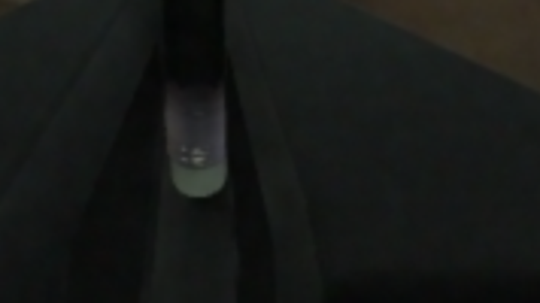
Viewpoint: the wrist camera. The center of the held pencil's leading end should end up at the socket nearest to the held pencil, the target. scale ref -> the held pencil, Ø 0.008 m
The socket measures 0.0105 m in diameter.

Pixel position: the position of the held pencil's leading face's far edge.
(193, 160)

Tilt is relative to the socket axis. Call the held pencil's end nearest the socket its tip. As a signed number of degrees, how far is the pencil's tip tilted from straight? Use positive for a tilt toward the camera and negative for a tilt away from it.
-3°

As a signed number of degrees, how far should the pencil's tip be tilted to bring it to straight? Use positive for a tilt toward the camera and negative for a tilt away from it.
+3°

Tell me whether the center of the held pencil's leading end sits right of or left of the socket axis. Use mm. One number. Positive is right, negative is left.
-2.2

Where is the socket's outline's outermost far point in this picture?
(209, 154)

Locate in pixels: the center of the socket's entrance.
(217, 181)

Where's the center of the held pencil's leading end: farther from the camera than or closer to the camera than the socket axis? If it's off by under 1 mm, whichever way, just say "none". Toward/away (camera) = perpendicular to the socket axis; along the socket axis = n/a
closer

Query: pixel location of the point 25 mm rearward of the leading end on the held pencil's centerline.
(194, 21)

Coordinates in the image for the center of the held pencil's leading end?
(199, 180)

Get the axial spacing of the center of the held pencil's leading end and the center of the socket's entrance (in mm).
3.1 mm

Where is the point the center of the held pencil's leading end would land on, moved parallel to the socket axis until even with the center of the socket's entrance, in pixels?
(204, 197)

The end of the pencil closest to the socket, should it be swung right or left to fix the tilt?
It should be swung right.

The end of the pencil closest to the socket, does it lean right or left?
It leans left.

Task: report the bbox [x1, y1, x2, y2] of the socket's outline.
[178, 152, 256, 212]

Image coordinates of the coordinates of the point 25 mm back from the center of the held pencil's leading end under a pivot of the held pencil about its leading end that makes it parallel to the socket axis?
(151, 24)
